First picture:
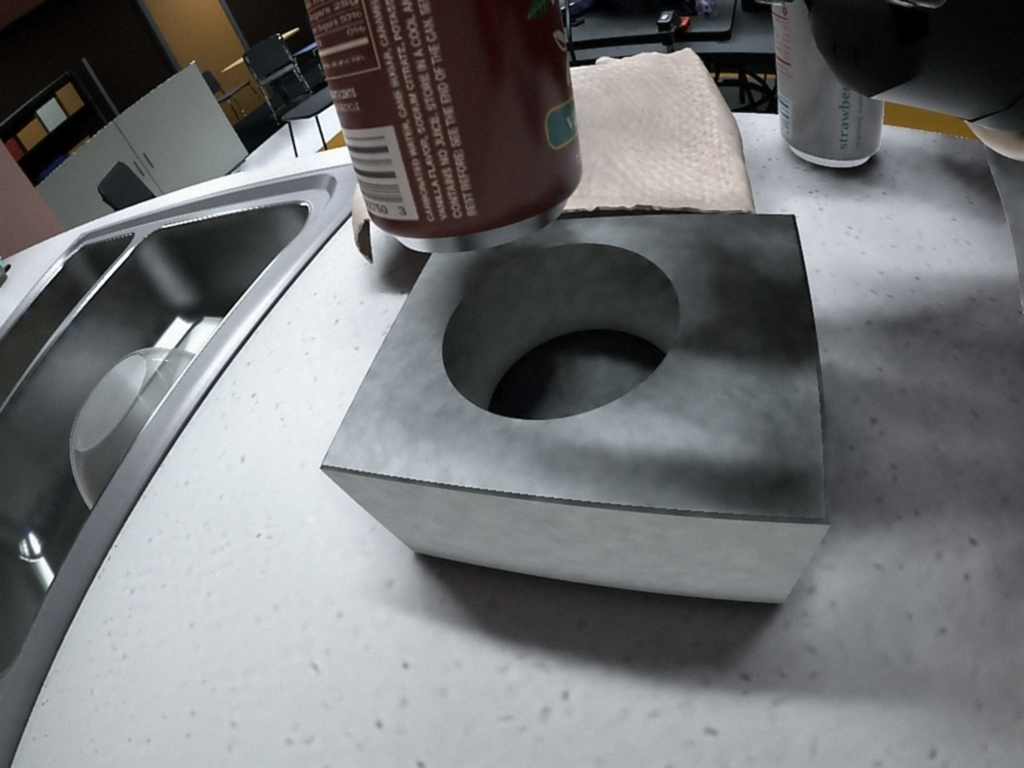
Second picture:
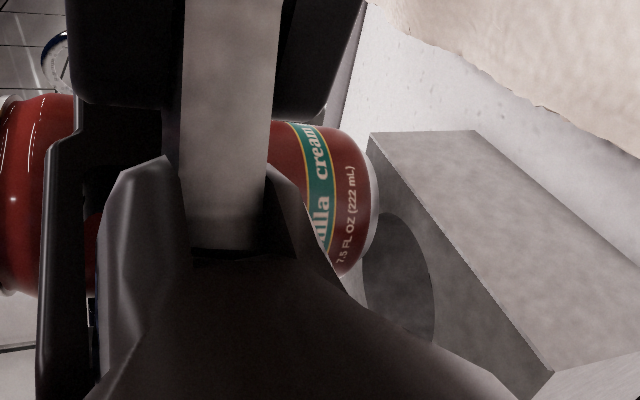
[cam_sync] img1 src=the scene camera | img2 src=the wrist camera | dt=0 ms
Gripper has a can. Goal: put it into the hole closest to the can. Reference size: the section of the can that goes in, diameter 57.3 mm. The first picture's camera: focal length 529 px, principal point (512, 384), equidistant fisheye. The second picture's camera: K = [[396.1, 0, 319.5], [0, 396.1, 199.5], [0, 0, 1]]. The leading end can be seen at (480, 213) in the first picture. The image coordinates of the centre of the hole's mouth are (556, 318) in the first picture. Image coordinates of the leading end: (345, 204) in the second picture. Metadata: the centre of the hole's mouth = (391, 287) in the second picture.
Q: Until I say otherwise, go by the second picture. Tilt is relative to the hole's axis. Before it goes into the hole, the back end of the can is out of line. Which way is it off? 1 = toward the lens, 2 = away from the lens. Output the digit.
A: 1
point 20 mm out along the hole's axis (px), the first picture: (535, 253)
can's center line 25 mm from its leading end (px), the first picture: (461, 126)
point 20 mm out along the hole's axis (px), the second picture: (344, 294)
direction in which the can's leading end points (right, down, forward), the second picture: [0.90, 0.03, 0.44]
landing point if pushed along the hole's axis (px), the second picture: (382, 202)
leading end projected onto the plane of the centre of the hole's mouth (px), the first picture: (498, 257)
